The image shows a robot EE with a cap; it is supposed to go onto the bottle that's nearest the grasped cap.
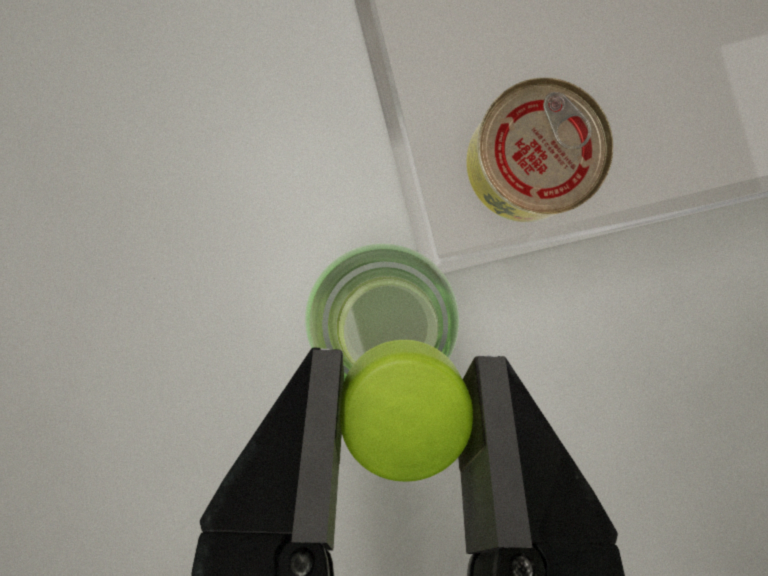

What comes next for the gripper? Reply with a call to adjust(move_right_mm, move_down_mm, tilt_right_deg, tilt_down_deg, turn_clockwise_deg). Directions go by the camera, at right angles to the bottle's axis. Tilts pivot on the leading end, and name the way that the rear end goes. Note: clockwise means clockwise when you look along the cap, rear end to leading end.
adjust(-2.2, -15.3, 0, -8, 0)
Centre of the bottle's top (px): (390, 331)
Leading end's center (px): (403, 399)
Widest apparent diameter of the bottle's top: 94 px
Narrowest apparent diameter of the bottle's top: 92 px
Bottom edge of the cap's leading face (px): (402, 458)
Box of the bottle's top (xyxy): [343, 284, 436, 378]
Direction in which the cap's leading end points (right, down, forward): [-0.03, -0.12, 0.99]
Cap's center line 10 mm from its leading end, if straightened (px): (406, 410)
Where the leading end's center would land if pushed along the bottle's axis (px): (398, 386)
